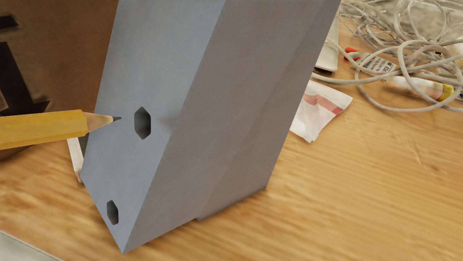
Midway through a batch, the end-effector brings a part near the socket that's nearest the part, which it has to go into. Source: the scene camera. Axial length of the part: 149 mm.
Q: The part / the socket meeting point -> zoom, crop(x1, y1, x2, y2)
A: crop(10, 0, 190, 180)
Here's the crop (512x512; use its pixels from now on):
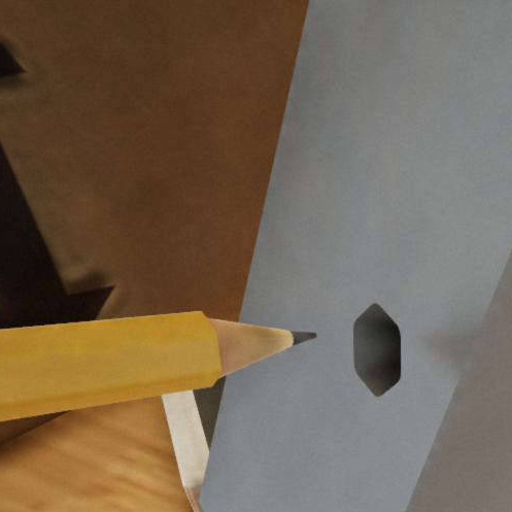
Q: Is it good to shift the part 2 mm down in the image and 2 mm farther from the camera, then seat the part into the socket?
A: No. Tilt the part's back end 3 deg up in the image and 3 deg closer to the camera, pivoting on its leading end. Then make that move, and slide it straight in.
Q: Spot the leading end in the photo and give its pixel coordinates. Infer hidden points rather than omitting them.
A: [316, 335]
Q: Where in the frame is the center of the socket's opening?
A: [376, 350]
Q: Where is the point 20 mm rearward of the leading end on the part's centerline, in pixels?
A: [113, 360]
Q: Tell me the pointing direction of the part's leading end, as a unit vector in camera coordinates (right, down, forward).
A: [0.66, -0.16, 0.74]
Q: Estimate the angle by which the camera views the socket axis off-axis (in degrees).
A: 59 deg
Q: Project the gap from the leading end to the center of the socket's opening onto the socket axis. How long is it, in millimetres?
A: 9 mm
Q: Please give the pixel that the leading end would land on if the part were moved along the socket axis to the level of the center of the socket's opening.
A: [381, 330]
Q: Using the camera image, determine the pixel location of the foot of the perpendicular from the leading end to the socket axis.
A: [311, 356]
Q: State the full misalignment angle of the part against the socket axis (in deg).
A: 4 deg
